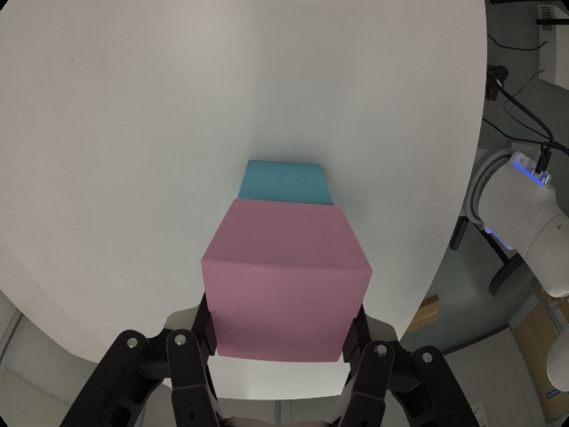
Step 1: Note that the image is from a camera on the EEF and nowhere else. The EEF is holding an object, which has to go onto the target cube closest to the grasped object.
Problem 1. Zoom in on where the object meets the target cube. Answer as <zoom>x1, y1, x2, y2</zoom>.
<zoom>90, 120, 390, 420</zoom>
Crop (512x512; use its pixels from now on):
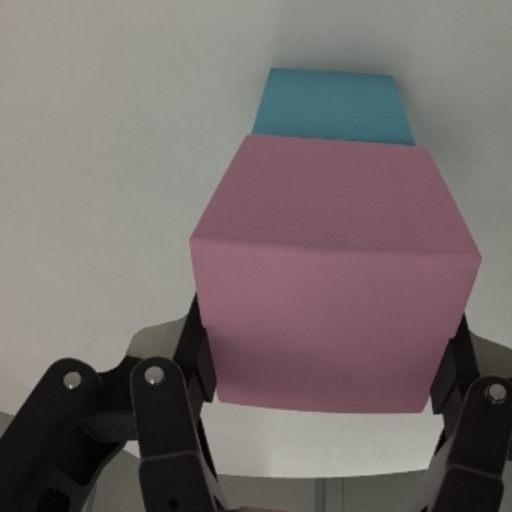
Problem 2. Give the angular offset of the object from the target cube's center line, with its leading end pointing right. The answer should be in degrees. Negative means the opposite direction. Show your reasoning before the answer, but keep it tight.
Leading end at [330, 218]
50 mm back along its center line: [328, 320]
If it were straight, that would be at [332, 342]
The difference has a component of 3.9 px left
At about 3.76 px/mm, that's 3.9 / 3.76 = 1.0 mm
Its tail end leans asin(1.0 / 50) = 1° that way, so its leading end points right
So: 1
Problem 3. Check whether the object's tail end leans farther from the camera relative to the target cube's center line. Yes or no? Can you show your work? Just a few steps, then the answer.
Leading end at [330, 218]
50 mm back along its center line: [328, 320]
If it were straight, that would be at [332, 342]
The difference has a component of 18.8 px closer to the camera
At about 1.84 px/mm, that's 18.8 / 1.84 = 10.2 mm
Its tail end leans asin(10.2 / 50) = 12° that way, so its leading end points farther from the camera
So: no
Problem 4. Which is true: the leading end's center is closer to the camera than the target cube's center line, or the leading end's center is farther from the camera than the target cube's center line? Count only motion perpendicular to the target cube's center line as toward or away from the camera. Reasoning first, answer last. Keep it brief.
Leading end at [330, 218], target cube at [328, 202]
Gap along the axis ≈ 15.6 mm
Pushed straight on, it lands at [330, 190]
Its miss has a component of 12.3 px closer to the camera
Scale that way ≈ 1.93 px/mm
Offset = 12.3 / 1.93 = 6.4 mm
So: closer
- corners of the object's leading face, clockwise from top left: [245, 132], [428, 145], [400, 285], [249, 275]
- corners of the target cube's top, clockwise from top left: [249, 133], [417, 143], [390, 254], [256, 248]
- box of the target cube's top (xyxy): [249, 133, 417, 254]
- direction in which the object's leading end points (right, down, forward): [0.01, -0.41, 0.91]
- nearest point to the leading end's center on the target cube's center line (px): [328, 230]
